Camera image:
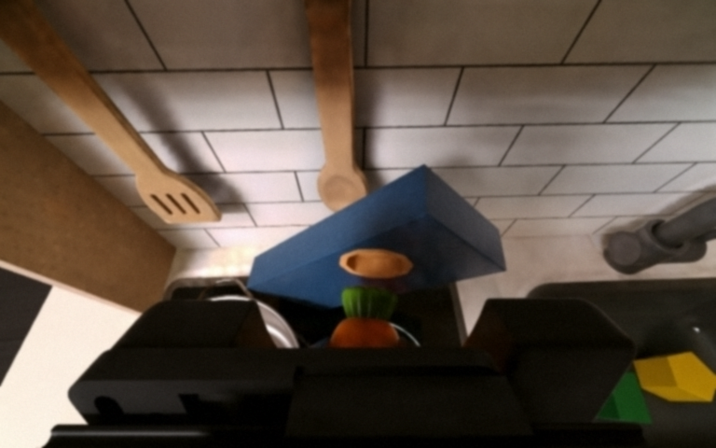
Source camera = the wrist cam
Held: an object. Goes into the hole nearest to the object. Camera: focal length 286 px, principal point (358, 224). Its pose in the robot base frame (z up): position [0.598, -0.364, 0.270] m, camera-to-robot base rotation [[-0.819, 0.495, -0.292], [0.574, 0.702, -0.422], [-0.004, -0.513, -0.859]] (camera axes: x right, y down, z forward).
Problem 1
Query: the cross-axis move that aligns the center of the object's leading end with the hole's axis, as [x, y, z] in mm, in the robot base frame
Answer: [-1.7, 1.4, 7.2]
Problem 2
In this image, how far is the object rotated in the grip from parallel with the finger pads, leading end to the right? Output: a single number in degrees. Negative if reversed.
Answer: 5
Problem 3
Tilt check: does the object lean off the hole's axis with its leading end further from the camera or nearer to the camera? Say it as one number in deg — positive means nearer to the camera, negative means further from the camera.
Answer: 5
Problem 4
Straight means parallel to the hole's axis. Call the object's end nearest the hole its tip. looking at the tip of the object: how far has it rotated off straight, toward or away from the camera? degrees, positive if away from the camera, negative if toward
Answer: -5°
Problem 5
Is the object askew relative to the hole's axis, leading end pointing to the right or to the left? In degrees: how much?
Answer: Right, 1 degree
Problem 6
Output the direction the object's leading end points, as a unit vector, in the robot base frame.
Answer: [-0.65, -0.76, 0.09]
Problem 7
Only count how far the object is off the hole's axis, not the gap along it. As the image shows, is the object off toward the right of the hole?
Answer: No
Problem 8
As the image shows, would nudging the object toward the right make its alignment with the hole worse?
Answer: No
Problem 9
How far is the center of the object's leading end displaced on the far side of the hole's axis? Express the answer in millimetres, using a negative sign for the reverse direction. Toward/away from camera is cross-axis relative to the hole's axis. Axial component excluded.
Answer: 7.2
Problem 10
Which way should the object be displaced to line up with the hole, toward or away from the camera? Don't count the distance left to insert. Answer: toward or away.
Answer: toward
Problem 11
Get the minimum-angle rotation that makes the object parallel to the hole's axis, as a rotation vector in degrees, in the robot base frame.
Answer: [4, -3, 1]
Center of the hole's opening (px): (375, 265)
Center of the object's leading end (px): (370, 286)
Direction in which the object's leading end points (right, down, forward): [0.09, -0.90, 0.43]
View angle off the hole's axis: 67 degrees
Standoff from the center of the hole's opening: 10.3 mm
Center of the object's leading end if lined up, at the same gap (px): (374, 282)
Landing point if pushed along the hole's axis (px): (371, 269)
